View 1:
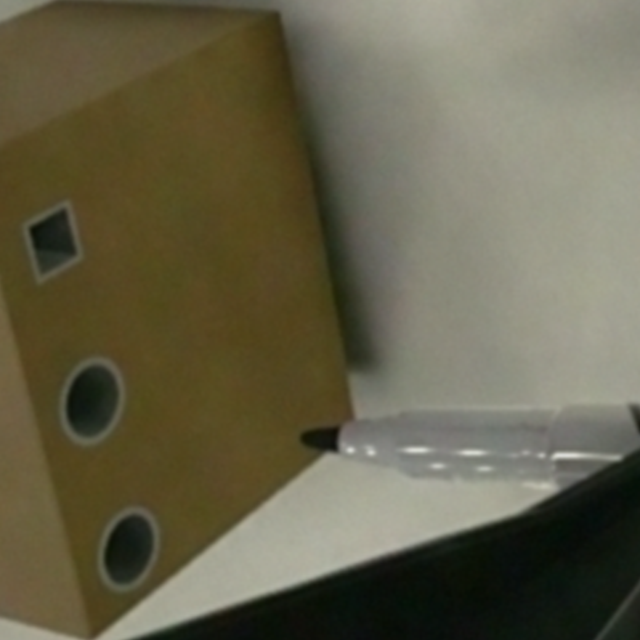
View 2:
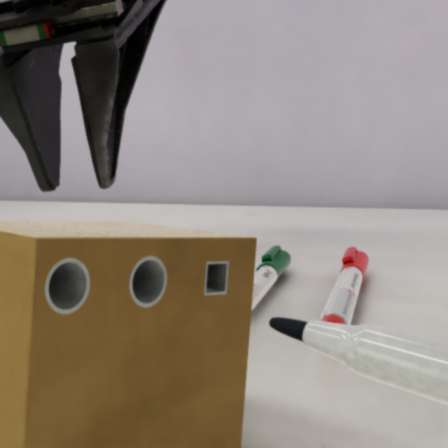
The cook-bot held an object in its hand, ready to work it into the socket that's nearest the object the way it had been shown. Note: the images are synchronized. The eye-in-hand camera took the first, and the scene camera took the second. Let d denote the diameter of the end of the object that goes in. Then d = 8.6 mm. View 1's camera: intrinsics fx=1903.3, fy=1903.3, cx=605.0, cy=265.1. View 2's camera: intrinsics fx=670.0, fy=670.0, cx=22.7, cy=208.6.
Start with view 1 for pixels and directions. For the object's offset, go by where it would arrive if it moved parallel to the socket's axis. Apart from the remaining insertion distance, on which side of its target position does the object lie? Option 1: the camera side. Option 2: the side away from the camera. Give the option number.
2
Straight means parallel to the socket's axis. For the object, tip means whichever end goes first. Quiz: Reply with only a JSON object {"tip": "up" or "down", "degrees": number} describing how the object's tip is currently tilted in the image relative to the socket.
{"tip": "down", "degrees": 7}
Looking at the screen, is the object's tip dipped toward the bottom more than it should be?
Yes
